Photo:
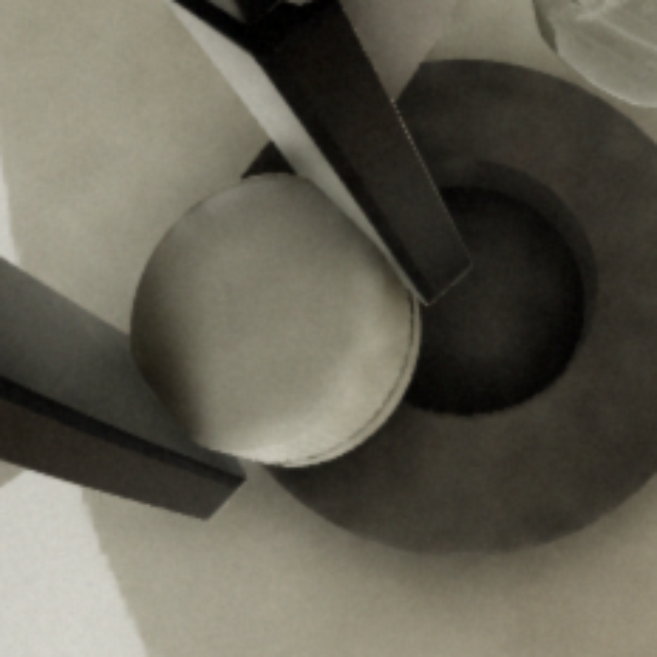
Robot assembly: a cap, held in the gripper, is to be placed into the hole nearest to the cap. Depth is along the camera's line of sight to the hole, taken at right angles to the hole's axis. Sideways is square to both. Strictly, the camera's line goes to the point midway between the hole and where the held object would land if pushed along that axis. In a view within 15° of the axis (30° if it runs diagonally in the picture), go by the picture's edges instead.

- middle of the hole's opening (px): (463, 279)
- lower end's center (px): (297, 338)
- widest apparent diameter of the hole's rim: 269 px
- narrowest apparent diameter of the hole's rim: 255 px
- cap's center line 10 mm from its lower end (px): (261, 314)
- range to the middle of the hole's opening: 8.6 cm
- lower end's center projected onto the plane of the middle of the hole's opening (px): (307, 347)
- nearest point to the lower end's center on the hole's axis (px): (464, 265)
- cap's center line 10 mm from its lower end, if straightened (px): (276, 318)
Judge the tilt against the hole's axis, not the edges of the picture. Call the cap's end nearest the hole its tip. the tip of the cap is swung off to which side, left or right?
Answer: right
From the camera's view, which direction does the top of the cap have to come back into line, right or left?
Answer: Right
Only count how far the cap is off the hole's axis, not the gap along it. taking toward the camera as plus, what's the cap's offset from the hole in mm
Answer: +1 mm
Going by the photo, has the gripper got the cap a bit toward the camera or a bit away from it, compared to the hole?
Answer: A bit toward the camera, 1 mm.
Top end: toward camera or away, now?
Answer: away
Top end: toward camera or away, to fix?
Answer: toward
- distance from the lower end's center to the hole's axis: 22 mm
